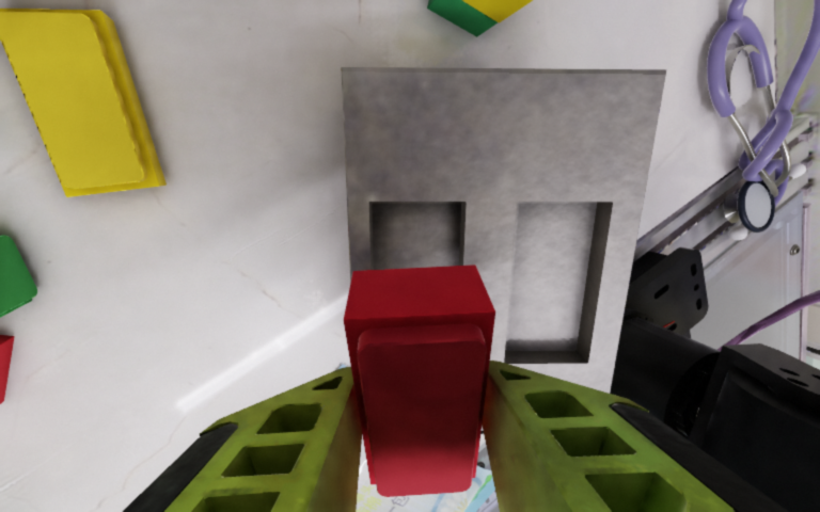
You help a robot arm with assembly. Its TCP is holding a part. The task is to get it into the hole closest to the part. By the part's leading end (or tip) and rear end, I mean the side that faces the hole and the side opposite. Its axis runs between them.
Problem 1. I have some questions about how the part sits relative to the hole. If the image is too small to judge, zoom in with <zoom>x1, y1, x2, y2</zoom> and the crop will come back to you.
<zoom>190, 62, 640, 512</zoom>
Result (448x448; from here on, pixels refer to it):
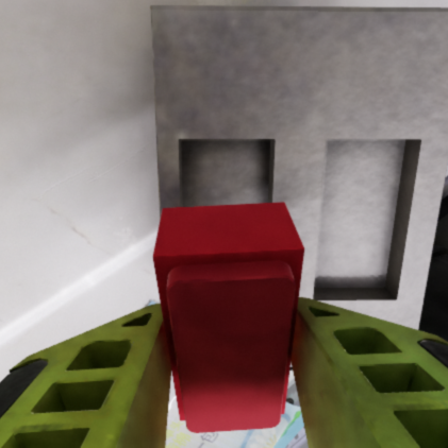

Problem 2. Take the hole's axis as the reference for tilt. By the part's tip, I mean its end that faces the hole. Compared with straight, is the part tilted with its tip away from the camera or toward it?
It's tilted with its tip toward the camera.

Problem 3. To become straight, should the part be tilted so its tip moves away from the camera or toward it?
It should be tilted so its tip moves away from the camera.

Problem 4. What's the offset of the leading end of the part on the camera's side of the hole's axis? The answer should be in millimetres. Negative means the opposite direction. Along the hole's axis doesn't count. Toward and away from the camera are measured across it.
-9.8

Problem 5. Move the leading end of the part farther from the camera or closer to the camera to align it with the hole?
closer

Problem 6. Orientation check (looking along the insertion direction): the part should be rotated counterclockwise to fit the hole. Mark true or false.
False

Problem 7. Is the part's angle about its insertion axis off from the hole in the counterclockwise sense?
Yes.

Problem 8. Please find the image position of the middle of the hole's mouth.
(226, 225)

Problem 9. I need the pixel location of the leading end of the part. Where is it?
(226, 293)

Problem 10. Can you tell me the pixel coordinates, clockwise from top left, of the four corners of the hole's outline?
(178, 138), (275, 139), (268, 300), (182, 301)

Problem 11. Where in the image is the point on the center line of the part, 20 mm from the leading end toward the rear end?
(231, 353)

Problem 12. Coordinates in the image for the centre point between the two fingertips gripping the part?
(227, 310)

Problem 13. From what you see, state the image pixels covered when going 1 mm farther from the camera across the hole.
2.4

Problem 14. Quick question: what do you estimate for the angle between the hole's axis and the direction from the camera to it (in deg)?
20.0°

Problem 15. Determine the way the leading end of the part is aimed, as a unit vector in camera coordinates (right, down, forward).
[-0.05, -0.49, 0.87]

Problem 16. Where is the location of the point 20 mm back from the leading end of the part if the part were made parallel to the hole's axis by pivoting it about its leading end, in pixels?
(229, 337)

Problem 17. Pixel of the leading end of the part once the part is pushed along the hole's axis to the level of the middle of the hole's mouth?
(223, 248)
